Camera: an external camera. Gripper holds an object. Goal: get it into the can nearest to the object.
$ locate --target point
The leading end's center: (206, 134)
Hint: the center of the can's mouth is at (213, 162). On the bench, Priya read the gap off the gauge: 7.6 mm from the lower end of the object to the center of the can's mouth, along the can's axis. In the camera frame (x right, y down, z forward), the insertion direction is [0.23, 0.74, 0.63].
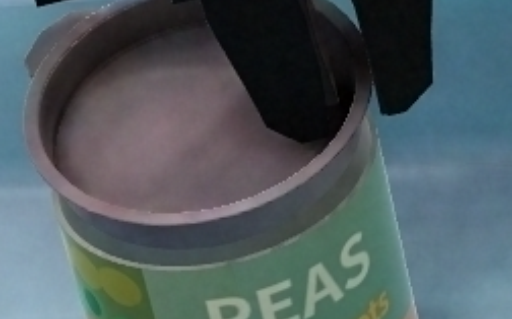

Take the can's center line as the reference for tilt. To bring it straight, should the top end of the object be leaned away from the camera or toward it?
Lean it 7 degrees away from the camera.
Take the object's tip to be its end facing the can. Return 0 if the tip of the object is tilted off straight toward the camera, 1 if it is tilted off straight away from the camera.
1
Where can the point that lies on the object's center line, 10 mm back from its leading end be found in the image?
(196, 97)
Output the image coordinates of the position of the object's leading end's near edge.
(233, 243)
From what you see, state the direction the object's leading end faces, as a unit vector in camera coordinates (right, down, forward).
[0.22, 0.66, 0.72]
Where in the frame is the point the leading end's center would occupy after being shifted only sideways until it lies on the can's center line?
(205, 131)
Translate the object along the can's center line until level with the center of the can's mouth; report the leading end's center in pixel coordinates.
(214, 165)
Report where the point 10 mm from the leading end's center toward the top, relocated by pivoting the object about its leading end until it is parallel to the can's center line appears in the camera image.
(196, 92)
